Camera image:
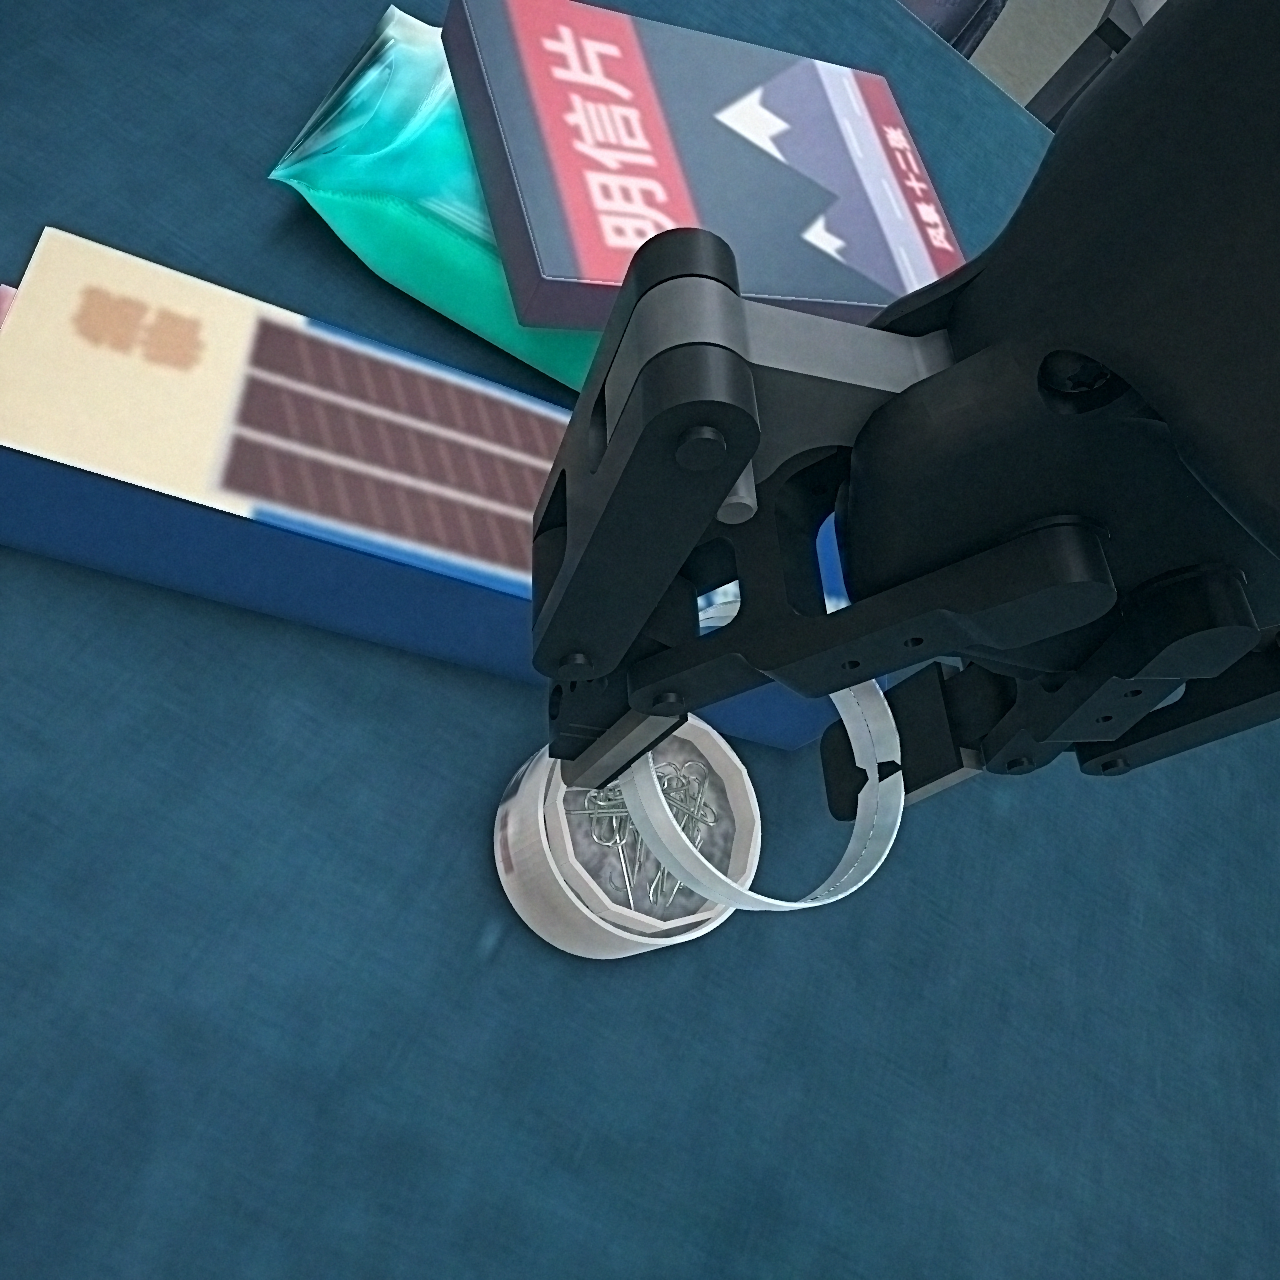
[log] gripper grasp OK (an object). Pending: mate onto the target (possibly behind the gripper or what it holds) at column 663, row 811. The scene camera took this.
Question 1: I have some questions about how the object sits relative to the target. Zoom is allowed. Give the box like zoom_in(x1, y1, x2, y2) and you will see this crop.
zoom_in(410, 540, 980, 1110)
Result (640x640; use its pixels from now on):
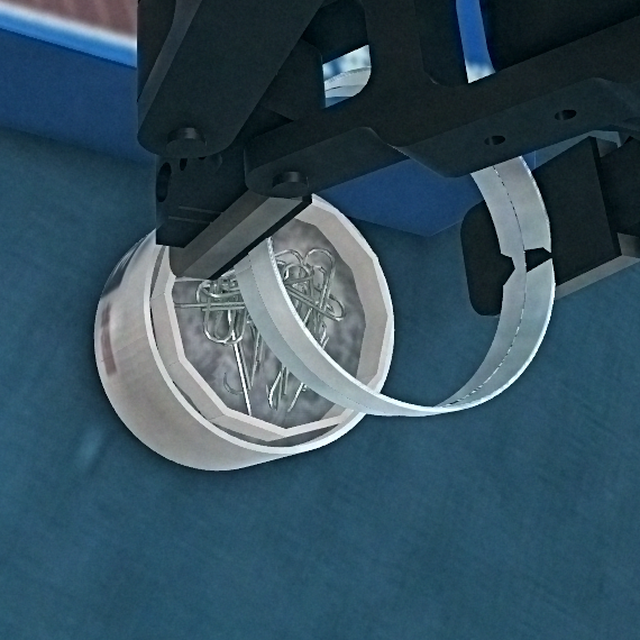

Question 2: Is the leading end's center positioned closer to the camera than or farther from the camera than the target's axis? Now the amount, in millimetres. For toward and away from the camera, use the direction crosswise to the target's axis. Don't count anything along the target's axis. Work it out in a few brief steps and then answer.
Leading end at (375, 248), target at (284, 305)
Gap along the axis ≈ 34.1 mm
Pushed straight on, it lands at (289, 292)
Its miss has a component of 10.3 px farther from the camera
Scale that way ≈ 4.35 px/mm
Offset = 10.3 / 4.35 = 2.4 mm
Final answer: 2.4 mm farther

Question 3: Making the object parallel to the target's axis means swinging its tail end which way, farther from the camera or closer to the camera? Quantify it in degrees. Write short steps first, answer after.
Leading end at (375, 248)
10 mm back along its center line: (407, 234)
If it were straight, that would be at (404, 233)
The difference has a component of 1.9 px farther from the camera
At about 4.8 px/mm, that's 1.9 / 4.8 = 0.4 mm
Its tail end leans asin(0.4 / 10) = 2° that way, so its leading end points closer to the camera
Final answer: 2° closer

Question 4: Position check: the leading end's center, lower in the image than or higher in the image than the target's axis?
higher

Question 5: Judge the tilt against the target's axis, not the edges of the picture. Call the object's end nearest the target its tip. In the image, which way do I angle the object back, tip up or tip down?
Tip down

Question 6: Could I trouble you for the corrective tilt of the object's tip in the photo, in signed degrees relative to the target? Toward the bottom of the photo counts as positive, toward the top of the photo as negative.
+3°
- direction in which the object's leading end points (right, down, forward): [-0.47, 0.33, 0.82]
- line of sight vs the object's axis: 37°
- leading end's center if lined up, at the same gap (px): (369, 262)
